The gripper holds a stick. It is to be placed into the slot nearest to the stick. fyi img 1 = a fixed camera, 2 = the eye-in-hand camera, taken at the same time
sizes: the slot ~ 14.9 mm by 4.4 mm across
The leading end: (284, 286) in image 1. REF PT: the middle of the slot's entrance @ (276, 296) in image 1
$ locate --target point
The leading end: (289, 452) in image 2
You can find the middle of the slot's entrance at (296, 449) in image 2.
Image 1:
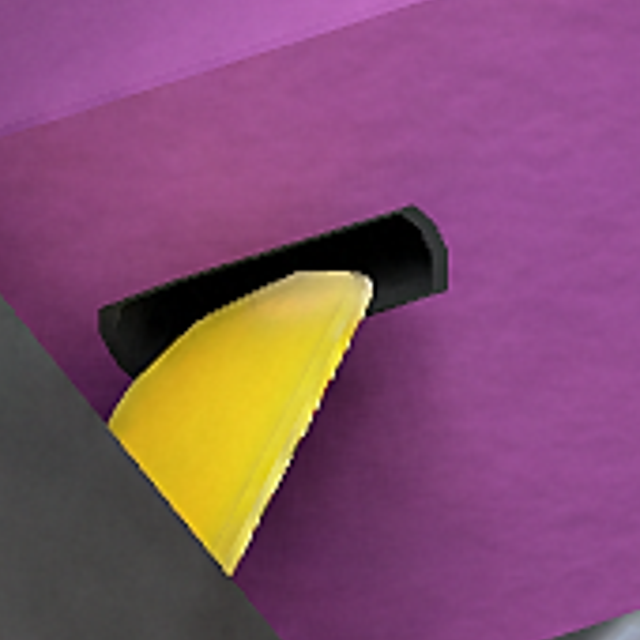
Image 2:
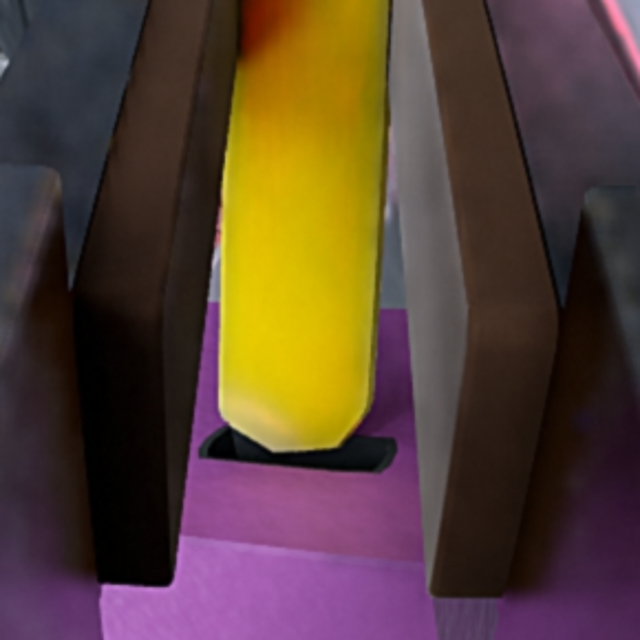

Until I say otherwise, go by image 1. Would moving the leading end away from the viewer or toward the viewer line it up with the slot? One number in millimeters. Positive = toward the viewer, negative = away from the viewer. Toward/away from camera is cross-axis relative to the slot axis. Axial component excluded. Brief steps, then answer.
Image 1: leading end at (284, 286), slot at (276, 296)
Image 2: leading end at (289, 452), slot at (296, 449)
Let g be the gap along the axis, d the offset away from image 1's camera, and s the offset to the right in image 1
s ≈ 0.3 mm
In image 1 it looks -0.5 mm out along the axis: 0.5 g + 0.87 d = -0.5
In image 2 it looks -0.1 mm out along the axis: 0.82 g + 0.28 d + 0.5 s = -0.1
Solving: g = -0.1 mm, d = -0.5 mm
So: -0.5
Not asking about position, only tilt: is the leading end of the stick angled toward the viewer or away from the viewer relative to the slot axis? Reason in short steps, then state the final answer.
If it were straight, the stick would be seen about 30° from end-on
It's seen about 37° from end-on
Its tail end leans 37 - 30 = 7° away from the viewer, so its leading end points toward the viewer
So: toward
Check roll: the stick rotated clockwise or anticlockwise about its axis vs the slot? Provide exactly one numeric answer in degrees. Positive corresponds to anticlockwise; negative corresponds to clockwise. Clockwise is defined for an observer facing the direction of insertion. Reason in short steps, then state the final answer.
Across its leading end, its midline runs from (277, 275) to (292, 297)
Matched to the slot, that would run from (279, 274) to (290, 297)
So it's rolled about 8° anticlockwise
So: 8
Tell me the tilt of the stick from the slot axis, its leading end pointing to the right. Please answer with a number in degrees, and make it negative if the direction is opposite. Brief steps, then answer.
Leading end at (284, 286)
10 mm back along its center line: (217, 408)
If it were straight, that would be at (260, 396)
The difference has a component of 39.5 px to the left
At about 23.48 px/mm, that's 39.5 / 23.48 = 1.7 mm
Its tail end leans asin(1.7 / 10) = 10° that way, so its leading end points to the right
So: 10
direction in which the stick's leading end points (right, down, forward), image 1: [0.07, -0.50, 0.86]
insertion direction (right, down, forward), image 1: [-0.12, -0.44, 0.89]
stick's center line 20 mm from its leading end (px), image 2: (296, 235)
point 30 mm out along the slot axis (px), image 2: (225, 98)
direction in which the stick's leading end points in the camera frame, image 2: [-0.01, 0.91, 0.40]
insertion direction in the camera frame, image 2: [0.18, 0.93, 0.33]
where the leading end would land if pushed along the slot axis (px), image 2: (288, 451)
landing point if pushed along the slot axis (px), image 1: (284, 287)
